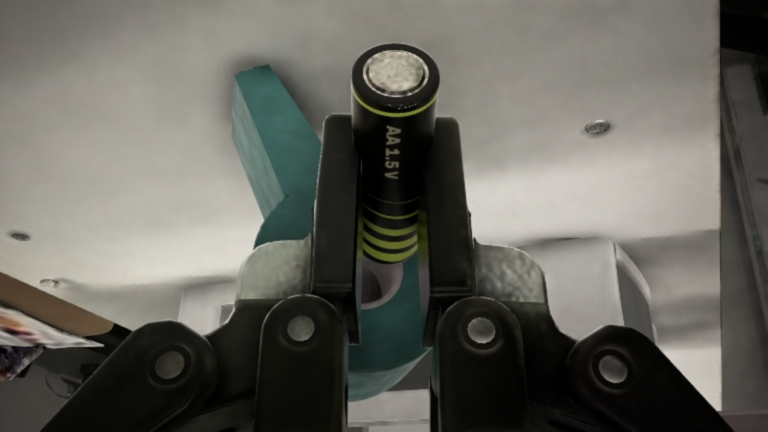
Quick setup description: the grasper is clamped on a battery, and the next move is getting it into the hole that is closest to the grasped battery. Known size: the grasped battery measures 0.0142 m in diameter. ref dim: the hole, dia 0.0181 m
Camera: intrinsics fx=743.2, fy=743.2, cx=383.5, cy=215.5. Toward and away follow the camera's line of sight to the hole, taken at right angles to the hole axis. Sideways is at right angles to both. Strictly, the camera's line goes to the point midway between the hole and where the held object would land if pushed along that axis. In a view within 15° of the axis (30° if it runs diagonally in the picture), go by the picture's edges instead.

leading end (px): (387,240)
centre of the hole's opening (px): (359,266)
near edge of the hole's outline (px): (343,299)
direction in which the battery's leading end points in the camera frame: [-0.02, 0.55, 0.83]
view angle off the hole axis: 24°
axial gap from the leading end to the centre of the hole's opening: 16.8 mm
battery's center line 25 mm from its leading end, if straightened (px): (415,185)
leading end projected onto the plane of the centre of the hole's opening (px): (372,269)

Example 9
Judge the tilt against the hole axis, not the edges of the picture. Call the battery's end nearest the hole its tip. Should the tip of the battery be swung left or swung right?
It should be swung left.

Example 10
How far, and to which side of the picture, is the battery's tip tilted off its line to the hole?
12° to the right

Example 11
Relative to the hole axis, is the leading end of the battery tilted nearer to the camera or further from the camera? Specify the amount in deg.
3° nearer

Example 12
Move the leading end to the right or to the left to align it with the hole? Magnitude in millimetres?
3.0 mm left

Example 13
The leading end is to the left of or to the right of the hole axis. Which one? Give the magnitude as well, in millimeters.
3.0 mm right
